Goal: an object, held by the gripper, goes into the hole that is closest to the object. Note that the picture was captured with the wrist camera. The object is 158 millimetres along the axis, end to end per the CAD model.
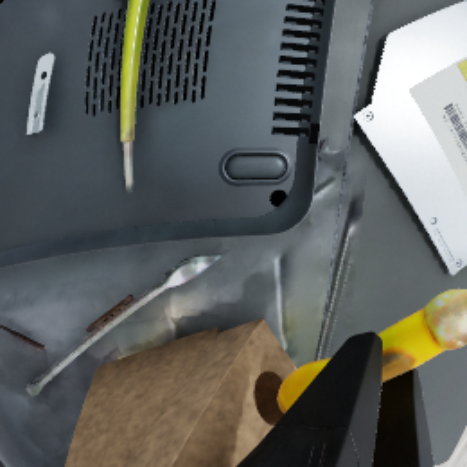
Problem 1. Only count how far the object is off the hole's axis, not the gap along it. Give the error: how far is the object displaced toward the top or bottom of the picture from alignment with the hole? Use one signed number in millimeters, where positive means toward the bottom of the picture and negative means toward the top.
+3.2 mm
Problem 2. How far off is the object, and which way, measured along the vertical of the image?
3.2 mm toward the bottom
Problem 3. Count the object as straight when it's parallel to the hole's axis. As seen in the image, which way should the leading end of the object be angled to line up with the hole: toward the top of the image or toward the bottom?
top
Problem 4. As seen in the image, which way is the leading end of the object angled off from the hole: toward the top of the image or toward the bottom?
bottom
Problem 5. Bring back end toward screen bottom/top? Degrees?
Toward screen bottom, 12.8°
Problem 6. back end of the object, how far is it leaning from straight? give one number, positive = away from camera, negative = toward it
-7.3°
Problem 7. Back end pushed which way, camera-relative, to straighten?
Away from the camera.
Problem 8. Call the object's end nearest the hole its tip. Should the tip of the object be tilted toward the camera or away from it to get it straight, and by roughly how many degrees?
Toward the camera, 7.3°
